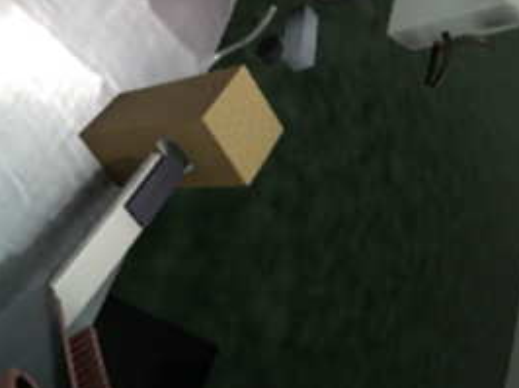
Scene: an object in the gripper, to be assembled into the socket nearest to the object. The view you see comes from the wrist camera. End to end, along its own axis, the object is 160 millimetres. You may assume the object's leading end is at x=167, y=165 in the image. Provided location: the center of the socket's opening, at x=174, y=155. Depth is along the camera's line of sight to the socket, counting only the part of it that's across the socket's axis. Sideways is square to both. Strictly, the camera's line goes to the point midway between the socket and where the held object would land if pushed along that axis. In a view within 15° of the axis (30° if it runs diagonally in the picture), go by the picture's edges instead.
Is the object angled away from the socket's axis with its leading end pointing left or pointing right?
Left
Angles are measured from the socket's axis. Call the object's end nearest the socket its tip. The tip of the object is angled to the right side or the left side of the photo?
It is angled to the left side.
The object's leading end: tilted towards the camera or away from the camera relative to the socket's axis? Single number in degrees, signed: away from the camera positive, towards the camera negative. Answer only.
3
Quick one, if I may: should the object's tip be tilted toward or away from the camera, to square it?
Toward
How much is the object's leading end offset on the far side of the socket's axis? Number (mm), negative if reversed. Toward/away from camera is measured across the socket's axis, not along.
0
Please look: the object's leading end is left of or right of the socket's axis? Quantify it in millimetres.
0 mm
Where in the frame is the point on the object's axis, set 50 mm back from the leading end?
x=94, y=261
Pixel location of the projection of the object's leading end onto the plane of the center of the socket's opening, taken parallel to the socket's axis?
x=174, y=156
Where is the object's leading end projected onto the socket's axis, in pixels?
x=167, y=164
